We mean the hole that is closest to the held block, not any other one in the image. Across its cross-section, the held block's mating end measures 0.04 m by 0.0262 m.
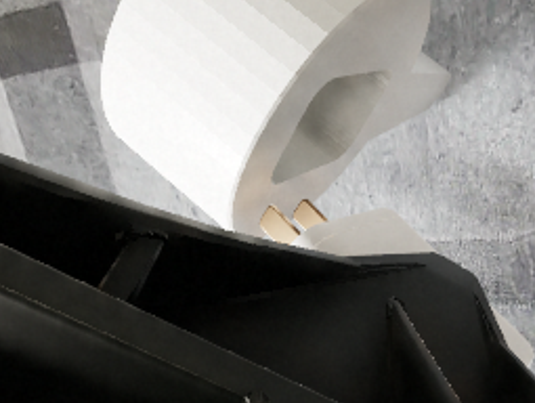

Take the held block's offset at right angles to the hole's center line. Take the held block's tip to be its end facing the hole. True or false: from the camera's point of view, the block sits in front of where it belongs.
True
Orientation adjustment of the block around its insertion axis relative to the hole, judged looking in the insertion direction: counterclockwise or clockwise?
counterclockwise
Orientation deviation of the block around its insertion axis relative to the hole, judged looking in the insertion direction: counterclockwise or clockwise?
clockwise
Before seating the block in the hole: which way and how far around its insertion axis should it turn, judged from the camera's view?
counterclockwise 2°
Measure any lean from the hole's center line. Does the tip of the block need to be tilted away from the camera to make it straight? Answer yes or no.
no
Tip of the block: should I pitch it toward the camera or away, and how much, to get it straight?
Toward, 7°
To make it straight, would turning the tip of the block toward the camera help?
Yes
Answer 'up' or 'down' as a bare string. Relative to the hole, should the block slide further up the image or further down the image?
up
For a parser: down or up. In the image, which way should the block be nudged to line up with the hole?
up
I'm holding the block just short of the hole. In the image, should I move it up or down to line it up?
up
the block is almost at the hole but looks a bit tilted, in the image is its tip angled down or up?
its tip is angled up.
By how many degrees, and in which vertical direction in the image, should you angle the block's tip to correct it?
5° down
